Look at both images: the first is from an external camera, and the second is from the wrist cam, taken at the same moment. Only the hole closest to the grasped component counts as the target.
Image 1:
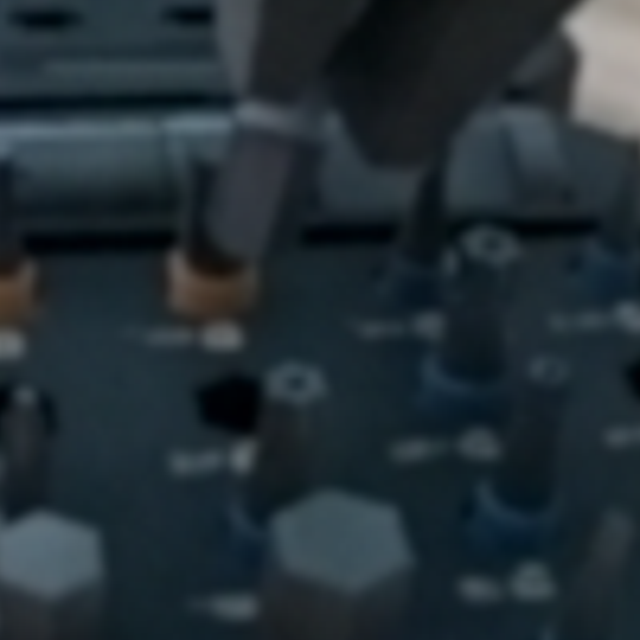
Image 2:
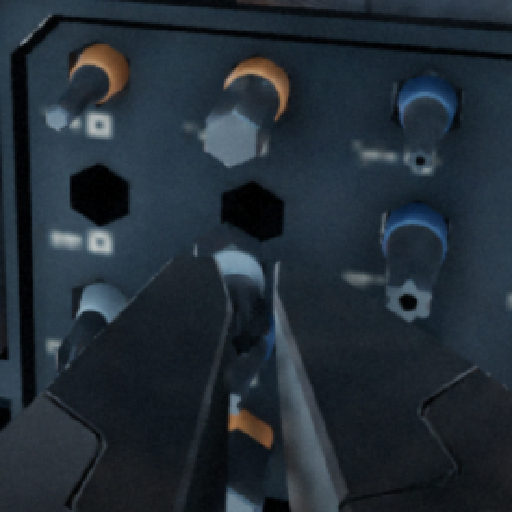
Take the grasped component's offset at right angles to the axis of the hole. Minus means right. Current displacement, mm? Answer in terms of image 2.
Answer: 1 mm

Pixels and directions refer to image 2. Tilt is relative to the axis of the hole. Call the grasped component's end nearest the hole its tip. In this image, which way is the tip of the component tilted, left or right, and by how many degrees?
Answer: Left, 9.4 degrees

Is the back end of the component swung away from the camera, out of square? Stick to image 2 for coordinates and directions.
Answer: No

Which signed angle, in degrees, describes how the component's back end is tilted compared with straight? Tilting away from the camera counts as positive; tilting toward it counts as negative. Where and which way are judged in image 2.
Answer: -17.2°

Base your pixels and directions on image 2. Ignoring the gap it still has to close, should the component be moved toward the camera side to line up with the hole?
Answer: No
